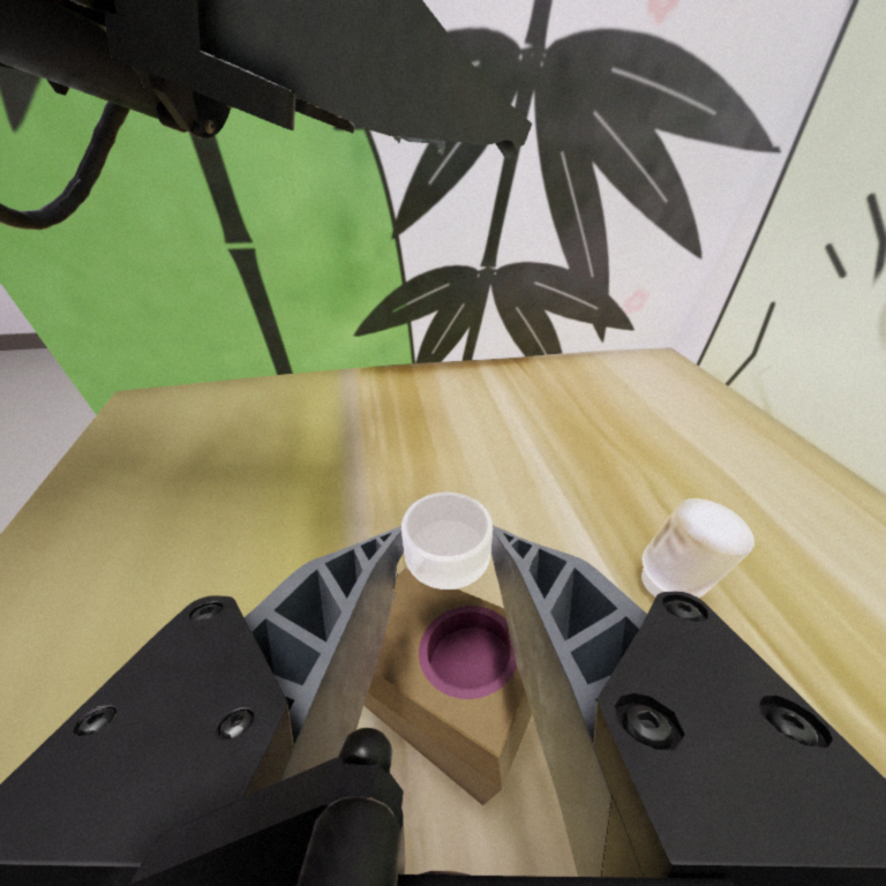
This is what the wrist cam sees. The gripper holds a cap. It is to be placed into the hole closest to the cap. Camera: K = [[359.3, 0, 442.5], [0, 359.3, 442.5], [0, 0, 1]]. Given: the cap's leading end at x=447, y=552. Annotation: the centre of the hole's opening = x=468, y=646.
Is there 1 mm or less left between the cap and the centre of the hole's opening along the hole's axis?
No
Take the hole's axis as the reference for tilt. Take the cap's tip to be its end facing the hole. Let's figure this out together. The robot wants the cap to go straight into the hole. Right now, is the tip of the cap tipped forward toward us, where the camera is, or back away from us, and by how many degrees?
Back away from us, 13 degrees.
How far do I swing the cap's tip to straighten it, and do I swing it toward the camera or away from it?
13°, toward the camera
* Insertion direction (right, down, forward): [0.12, 0.92, 0.38]
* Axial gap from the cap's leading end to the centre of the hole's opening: 39 mm
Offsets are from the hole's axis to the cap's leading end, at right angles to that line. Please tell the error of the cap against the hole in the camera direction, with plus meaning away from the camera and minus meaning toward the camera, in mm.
+4 mm
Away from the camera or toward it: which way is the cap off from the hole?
away
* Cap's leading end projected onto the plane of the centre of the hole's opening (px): x=460, y=638
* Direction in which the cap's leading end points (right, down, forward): [0.02, 0.81, 0.58]
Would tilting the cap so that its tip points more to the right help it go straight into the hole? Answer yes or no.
yes
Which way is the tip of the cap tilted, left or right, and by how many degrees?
Left, 5 degrees
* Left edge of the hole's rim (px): x=427, y=652
